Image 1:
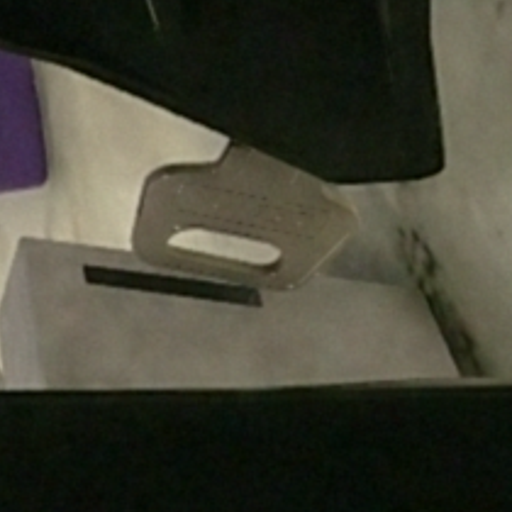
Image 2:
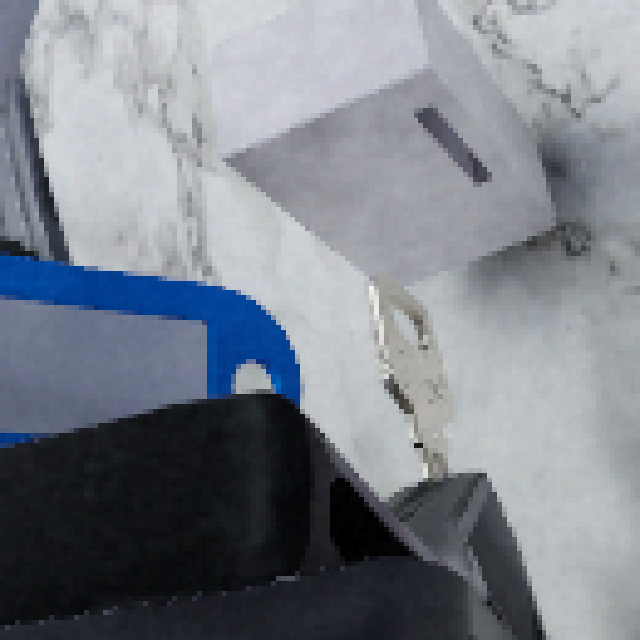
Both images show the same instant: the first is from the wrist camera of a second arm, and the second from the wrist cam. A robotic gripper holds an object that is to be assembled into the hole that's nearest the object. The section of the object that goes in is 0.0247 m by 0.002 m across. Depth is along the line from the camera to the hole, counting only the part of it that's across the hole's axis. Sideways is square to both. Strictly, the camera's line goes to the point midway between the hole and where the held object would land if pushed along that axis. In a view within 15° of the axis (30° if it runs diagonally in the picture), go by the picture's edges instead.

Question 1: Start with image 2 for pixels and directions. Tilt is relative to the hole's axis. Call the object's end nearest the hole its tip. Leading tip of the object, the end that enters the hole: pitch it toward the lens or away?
Away

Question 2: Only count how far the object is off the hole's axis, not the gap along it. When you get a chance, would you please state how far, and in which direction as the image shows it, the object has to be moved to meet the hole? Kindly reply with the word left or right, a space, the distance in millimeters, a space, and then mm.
right 13.8 mm

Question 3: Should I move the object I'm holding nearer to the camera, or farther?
I should move it nearer.

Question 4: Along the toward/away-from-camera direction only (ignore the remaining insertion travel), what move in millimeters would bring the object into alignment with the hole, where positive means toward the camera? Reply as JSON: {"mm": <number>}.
{"mm": 1.1}

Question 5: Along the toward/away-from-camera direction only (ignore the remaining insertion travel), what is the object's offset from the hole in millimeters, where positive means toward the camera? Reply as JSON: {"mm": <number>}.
{"mm": -1.1}

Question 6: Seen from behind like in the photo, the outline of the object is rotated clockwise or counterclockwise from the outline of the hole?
clockwise

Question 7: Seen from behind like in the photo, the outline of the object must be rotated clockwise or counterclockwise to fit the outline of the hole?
counterclockwise

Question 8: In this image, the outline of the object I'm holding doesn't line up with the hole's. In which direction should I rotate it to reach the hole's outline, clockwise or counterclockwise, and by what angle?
Counterclockwise, 2.7°.
